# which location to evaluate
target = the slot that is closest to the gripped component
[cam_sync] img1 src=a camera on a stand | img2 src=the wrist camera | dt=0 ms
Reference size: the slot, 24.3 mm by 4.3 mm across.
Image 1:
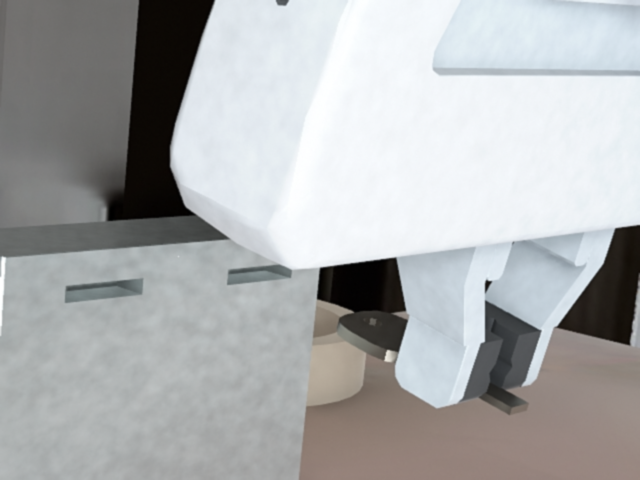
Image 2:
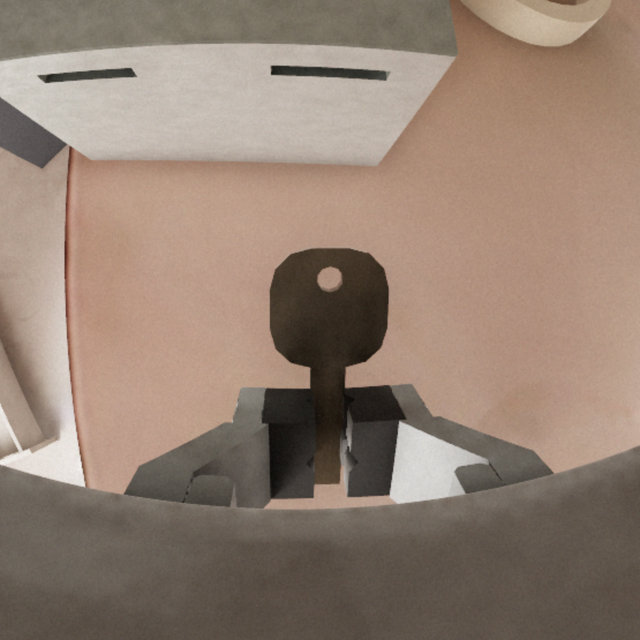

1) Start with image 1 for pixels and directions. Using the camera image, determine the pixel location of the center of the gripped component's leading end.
[354, 317]

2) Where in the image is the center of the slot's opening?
[260, 274]

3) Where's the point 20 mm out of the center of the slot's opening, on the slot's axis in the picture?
[313, 289]

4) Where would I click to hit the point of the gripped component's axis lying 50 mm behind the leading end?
[506, 401]

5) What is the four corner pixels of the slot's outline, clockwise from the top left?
[228, 269], [292, 263], [291, 278], [226, 285]

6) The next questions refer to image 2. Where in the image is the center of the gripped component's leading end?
[329, 247]

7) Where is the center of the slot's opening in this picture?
[330, 72]

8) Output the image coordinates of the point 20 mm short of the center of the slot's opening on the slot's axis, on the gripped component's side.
[330, 166]

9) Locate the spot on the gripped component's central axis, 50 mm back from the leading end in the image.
[324, 468]

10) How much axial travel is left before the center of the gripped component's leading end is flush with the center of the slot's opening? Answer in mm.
34.9 mm

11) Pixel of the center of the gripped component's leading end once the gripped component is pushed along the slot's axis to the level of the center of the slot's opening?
[330, 81]

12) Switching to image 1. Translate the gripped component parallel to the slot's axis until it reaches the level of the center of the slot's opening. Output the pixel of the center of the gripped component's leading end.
[260, 289]

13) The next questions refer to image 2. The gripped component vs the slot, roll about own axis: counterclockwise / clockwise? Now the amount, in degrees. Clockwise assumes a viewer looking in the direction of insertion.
Counterclockwise, 1 degree

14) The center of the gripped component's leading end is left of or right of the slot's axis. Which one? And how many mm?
Right, 0.1 mm

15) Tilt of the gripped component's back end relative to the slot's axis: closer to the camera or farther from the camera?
Farther

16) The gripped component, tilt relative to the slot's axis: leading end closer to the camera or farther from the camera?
Closer

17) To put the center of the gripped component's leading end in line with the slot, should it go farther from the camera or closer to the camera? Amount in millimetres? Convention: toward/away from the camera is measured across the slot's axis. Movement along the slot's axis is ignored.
Closer, 4.3 mm

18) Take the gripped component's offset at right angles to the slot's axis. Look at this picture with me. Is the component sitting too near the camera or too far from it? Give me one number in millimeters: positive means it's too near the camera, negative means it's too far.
-4.3 mm

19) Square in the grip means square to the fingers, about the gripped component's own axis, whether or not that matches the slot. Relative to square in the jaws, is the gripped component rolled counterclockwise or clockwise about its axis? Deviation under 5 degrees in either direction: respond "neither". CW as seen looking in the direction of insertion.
neither

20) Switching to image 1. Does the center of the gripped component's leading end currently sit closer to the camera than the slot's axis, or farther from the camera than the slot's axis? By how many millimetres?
Farther, 1.7 mm
